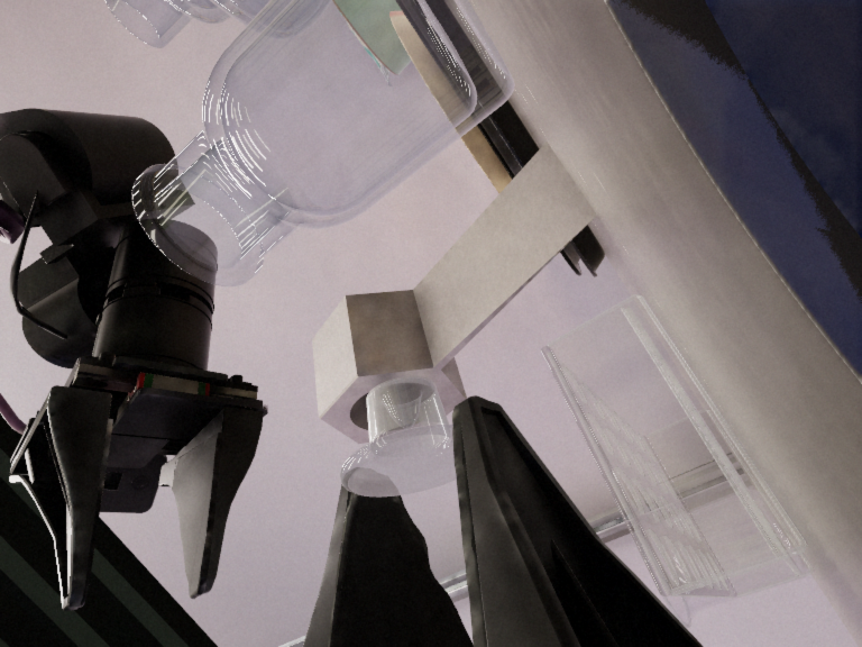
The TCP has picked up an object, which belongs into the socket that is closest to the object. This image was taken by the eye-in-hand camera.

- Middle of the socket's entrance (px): (395, 408)
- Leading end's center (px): (401, 394)
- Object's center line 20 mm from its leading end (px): (415, 462)
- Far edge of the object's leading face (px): (404, 408)
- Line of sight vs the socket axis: 60.2 deg
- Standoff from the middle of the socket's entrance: 3 mm
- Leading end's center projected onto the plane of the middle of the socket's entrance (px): (399, 384)
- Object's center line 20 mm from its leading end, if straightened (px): (415, 459)
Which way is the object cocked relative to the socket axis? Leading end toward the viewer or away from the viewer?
Toward
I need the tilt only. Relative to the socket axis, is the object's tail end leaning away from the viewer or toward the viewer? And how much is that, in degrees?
Away, 4.8 deg
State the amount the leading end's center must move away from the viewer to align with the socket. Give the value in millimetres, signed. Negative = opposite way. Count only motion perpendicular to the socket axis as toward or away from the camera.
+13
